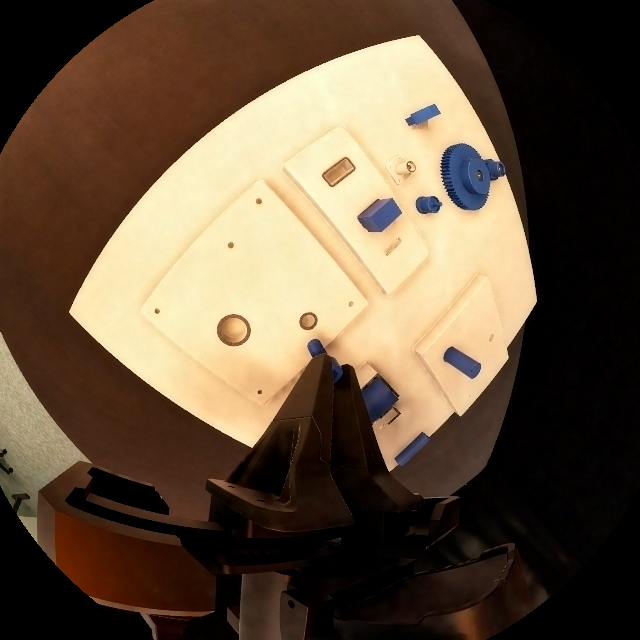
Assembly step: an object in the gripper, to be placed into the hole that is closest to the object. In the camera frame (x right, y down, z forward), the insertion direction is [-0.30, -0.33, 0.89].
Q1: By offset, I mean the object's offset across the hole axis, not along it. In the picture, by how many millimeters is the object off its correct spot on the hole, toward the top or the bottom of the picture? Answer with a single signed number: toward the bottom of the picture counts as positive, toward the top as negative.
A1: +4.5 mm
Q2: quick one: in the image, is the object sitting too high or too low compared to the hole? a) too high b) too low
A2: b
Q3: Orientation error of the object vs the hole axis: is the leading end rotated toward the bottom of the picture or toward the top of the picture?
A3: up
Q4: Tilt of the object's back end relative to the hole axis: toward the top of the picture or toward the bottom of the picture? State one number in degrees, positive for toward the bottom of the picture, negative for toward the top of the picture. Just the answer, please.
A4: +9
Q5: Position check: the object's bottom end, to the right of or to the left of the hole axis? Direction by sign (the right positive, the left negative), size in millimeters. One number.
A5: -4.1
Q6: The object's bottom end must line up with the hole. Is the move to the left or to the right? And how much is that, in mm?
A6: right, 4.1 mm
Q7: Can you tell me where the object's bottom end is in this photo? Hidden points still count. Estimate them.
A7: x=313, y=344
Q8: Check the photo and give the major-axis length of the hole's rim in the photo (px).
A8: 13 px
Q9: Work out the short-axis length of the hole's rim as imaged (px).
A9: 12 px
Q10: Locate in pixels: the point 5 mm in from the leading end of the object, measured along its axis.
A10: x=316, y=349
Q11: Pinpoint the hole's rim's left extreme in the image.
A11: x=302, y=322
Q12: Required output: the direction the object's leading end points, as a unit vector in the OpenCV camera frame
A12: [-0.32, -0.48, 0.82]
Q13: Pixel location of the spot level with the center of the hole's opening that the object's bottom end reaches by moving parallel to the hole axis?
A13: x=302, y=328
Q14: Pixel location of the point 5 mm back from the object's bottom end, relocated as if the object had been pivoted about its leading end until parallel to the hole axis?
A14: x=316, y=348
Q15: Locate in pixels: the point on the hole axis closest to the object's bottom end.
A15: x=320, y=336
